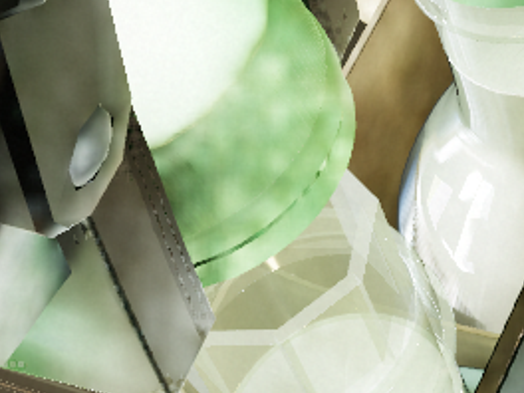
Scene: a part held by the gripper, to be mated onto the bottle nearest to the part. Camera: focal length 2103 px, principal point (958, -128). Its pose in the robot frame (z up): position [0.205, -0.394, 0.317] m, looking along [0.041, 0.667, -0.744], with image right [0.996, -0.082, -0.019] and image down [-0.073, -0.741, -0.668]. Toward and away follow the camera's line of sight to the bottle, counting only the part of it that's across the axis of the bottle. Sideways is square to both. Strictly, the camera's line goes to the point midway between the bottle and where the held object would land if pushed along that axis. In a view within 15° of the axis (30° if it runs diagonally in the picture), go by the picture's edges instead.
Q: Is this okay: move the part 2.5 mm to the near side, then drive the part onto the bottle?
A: No. Swing the part's upper end 6° right, pivoting on its bottom. Then make that move, and guide it straight on.
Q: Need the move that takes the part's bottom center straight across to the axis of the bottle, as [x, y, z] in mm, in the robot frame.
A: [1.7, -1.9, 0.0]
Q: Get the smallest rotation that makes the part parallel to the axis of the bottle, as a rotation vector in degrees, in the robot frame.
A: [-2, 6, 0]
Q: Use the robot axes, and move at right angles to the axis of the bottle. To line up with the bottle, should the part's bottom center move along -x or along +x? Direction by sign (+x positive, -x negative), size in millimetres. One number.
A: +1.7
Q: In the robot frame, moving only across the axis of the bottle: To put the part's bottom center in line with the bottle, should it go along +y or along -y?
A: -y
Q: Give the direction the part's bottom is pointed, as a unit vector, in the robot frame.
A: [0.10, 0.04, -0.99]
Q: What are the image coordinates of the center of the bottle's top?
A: (257, 243)
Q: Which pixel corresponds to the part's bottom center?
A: (205, 156)
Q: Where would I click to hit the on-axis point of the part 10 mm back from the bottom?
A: (155, 89)
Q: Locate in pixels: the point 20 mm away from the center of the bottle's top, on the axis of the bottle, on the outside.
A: (188, 105)
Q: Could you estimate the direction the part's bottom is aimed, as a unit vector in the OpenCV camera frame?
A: [0.12, 0.63, 0.77]
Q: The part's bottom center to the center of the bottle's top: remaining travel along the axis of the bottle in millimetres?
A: 10.4 mm
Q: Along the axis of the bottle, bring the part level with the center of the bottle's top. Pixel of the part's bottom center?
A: (240, 225)
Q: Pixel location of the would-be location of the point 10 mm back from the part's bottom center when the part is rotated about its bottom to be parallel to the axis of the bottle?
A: (169, 83)
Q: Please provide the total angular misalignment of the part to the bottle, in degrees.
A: 6°
